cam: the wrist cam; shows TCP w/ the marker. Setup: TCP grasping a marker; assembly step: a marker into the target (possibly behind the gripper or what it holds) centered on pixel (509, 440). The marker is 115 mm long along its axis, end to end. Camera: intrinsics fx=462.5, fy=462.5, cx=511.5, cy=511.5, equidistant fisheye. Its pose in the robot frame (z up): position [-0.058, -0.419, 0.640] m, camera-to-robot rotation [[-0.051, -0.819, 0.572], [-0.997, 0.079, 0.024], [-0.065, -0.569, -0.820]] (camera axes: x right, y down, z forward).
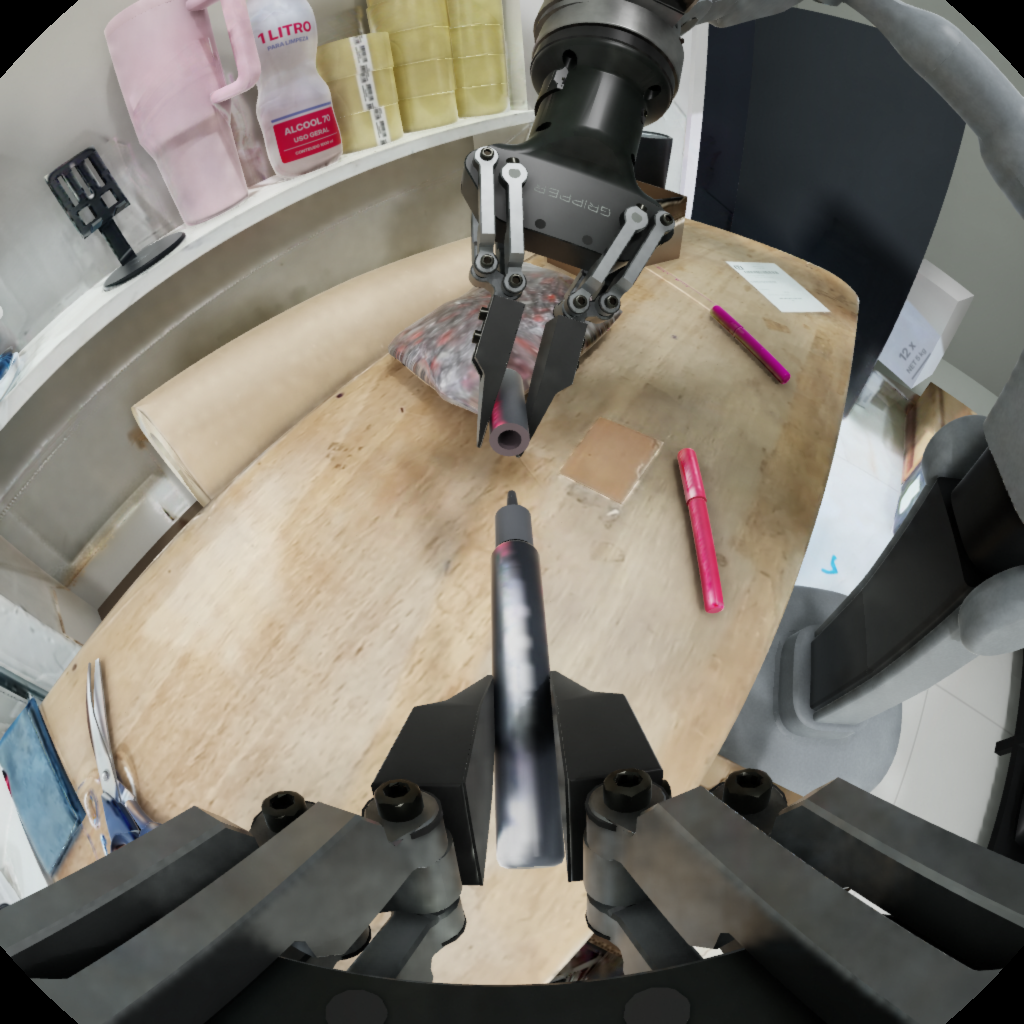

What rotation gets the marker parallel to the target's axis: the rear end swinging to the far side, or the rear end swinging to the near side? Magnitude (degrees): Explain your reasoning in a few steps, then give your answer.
If it were straight, the marker would be seen about 41° from end-on
It's seen about 41° from end-on
Its rear end leans 41 - 41 = 0°
So: 0°
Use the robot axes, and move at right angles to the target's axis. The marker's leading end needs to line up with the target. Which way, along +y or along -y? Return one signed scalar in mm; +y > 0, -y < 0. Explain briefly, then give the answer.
Move right ≈ 0.3 mm, along [-0.01, -1.00, -0.03]
Move to the far side ≈ -4.5 mm, along [-0.20, 0.03, -0.98]
y: 0.3 × -1.0 + -4.5 × 0.03 = -0.4 mm
So: -0.4
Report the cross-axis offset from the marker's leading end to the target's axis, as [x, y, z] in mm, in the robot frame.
[0.9, -0.5, 4.4]
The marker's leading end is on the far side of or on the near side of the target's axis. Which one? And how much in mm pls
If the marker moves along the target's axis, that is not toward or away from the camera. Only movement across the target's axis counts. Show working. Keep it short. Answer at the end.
Leading end at (511, 492), target at (509, 440)
Gap along the axis ≈ 25.1 mm
Pushed straight in, it lands at (509, 449)
Its miss has a component of 9.7 px to the far side
Scale that way ≈ 2.14 px/mm
Offset = 9.7 / 2.14 = 4.5 mm
So: far side, 4.5 mm
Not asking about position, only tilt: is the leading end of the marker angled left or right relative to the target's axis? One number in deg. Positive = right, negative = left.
0
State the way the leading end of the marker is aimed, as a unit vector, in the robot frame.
[0.98, 0.00, -0.21]
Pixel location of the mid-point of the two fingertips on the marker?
(521, 676)
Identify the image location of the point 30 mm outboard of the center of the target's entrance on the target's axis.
(512, 492)
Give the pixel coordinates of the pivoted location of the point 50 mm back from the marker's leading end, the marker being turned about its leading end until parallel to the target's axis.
(518, 616)
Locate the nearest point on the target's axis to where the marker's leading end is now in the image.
(512, 482)
